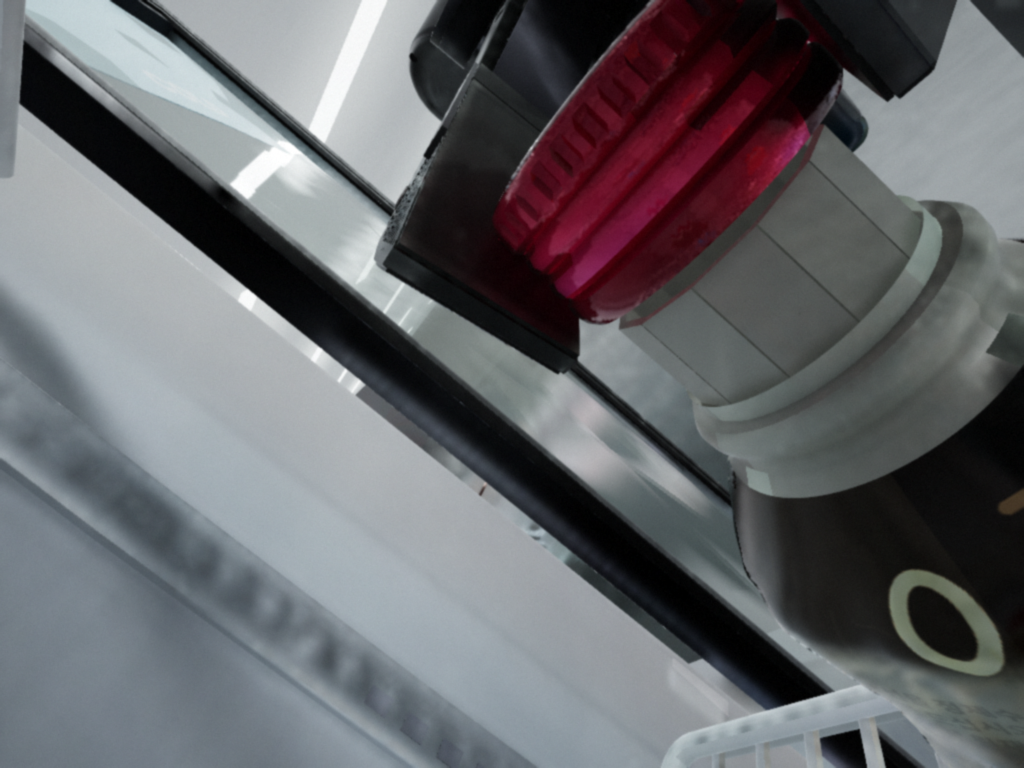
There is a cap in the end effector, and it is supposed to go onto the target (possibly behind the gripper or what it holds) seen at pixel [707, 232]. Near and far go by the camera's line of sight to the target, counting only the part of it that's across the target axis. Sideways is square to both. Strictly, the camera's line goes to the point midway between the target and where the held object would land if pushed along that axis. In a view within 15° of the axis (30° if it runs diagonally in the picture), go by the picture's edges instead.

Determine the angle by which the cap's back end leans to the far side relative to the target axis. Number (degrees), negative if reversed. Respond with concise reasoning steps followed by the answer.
If it were straight, the cap would be seen about 81° from end-on
It's seen about 82° from end-on
Its back end leans 82 - 81 = 1° to the far side, so its leading end points to the near side
=> 1
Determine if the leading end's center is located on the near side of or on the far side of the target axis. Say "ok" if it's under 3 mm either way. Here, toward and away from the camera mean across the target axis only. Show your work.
Leading end at [702, 214], target at [707, 232]
Gap along the axis ≈ 2.6 mm
Pushed straight on, it lands at [718, 229]
Its miss has a component of 6.0 px to the near side
Scale that way ≈ 1.55 px/mm
Offset = 6.0 / 1.55 = 3.9 mm
=> Near side
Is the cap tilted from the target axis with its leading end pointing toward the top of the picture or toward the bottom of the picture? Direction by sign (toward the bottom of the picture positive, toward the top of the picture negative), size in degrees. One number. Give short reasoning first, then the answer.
Leading end at [702, 214]
10 mm back along its center line: [643, 156]
If it were straight, that would be at [642, 158]
The difference has a component of 1.9 px toward the top of the picture
At about 9.23 px/mm, that's 1.9 / 9.23 = 0.2 mm
Its back end leans asin(0.2 / 10) = 1° that way, so its leading end points toward the bottom of the picture
=> 1
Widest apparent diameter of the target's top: 290 px
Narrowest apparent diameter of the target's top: 50 px
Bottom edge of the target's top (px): [617, 323]
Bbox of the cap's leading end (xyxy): [594, 74, 853, 330]
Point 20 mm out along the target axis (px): [591, 124]
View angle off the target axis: 79 deg
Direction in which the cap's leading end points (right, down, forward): [0.74, 0.66, 0.10]
